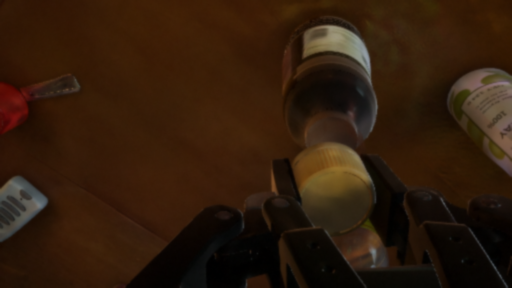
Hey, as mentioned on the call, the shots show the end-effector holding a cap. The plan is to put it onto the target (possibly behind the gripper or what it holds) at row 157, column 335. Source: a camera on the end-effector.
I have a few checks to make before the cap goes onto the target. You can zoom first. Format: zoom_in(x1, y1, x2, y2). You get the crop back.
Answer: zoom_in(250, 70, 410, 230)
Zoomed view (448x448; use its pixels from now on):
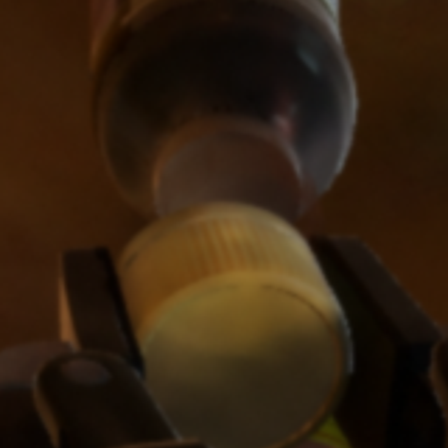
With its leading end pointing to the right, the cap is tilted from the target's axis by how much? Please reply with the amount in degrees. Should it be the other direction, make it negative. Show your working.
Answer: Leading end at (211, 301)
20 mm back along its center line: (238, 377)
If it were straight, that would be at (215, 377)
The difference has a component of 22.5 px to the right
At about 7.5 px/mm, that's 22.5 / 7.5 = 3.0 mm
Its back end leans asin(3.0 / 20) = 9° that way, so its leading end points to the left
Final answer: -9
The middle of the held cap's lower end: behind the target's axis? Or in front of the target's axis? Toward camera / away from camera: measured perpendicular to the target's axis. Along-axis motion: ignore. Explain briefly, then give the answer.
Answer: Leading end at (211, 301), target at (238, 245)
Gap along the axis ≈ 14.4 mm
Pushed straight on, it lands at (208, 256)
Its miss has a component of 7.9 px away from the viewer
Scale that way ≈ 5.41 px/mm
Offset = 7.9 / 5.41 = 1.5 mm
Final answer: behind
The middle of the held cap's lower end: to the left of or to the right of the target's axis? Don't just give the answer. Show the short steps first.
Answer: Leading end at (211, 301), target at (238, 245)
Gap along the axis ≈ 14.4 mm
Pushed straight on, it lands at (208, 256)
Its miss has a component of 30.1 px to the left
Scale that way ≈ 6.24 px/mm
Offset = 30.1 / 6.24 = 4.8 mm
Final answer: left
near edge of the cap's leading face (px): (202, 202)
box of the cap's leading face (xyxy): [104, 201, 319, 392]
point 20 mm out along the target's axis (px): (245, 310)
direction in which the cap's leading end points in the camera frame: [-0.02, -0.44, 0.90]
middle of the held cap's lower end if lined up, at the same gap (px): (242, 290)
